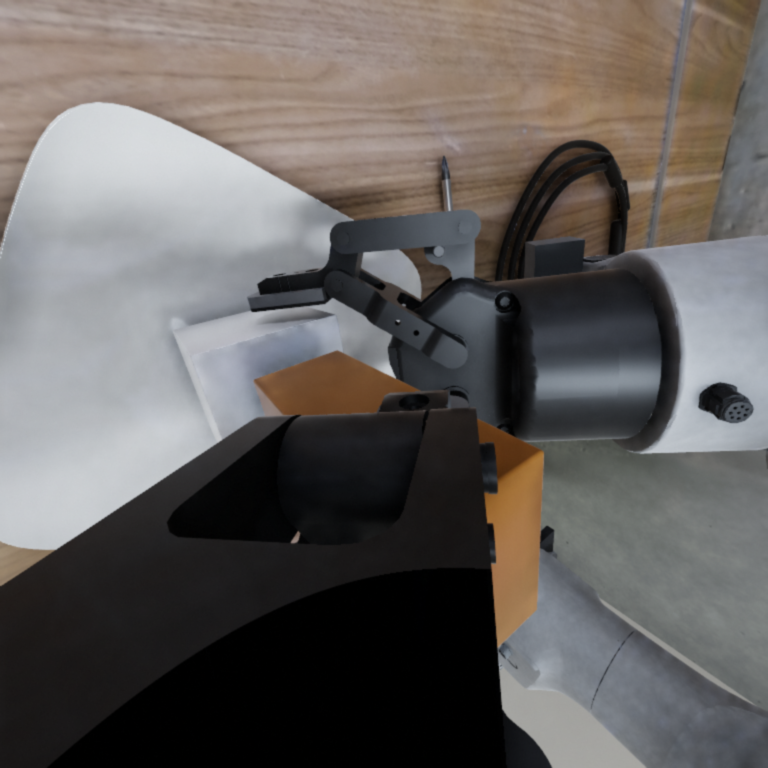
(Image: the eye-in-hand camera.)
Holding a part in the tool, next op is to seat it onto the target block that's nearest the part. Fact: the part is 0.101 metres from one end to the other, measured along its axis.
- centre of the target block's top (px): (289,398)

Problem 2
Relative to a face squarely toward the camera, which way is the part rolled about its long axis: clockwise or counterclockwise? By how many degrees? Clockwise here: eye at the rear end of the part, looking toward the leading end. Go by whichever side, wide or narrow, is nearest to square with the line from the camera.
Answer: clockwise, 26°

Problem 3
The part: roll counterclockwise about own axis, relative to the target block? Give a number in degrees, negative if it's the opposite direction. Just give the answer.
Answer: +1
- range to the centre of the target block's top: 17.5 cm
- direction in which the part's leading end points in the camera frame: [-0.54, -0.29, 0.79]
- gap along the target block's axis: 17.4 mm

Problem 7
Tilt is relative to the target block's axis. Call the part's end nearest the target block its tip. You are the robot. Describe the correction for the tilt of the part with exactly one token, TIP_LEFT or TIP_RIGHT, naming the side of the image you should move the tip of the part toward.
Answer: TIP_LEFT

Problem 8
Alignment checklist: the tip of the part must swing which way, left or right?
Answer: left
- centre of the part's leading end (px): (313,419)
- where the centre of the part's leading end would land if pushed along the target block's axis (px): (297,406)

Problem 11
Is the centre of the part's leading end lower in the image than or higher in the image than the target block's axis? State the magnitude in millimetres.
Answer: lower, 5.1 mm
